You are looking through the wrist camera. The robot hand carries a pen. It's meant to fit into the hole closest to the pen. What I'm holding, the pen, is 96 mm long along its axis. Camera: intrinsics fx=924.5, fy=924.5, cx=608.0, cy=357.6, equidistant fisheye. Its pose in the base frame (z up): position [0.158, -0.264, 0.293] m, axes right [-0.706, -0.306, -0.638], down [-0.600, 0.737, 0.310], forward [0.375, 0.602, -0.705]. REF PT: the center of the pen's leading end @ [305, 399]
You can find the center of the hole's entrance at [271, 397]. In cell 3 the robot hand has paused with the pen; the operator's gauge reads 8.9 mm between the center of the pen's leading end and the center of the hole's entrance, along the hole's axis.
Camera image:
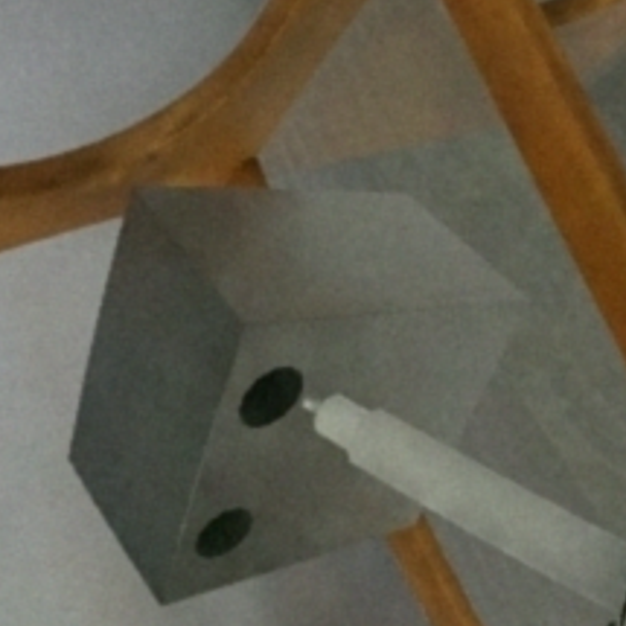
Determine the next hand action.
Swing the pen's tail end 14.8° left, pivoting on its leading end. Shift the pen 4.3 mm left and 5.8 mm to the far side. Then slide it straight in.

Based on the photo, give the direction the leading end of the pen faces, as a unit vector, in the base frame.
[0.97, 0.16, 0.20]

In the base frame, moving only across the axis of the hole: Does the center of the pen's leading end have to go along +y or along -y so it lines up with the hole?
+y

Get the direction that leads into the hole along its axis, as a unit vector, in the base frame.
[1.00, 0.00, 0.00]
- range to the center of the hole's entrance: 16.8 cm
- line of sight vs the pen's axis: 56.1°
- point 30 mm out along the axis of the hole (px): [370, 512]
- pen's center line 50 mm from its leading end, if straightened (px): [501, 611]
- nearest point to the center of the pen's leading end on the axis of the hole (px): [298, 430]
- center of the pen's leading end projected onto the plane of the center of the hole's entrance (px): [277, 367]
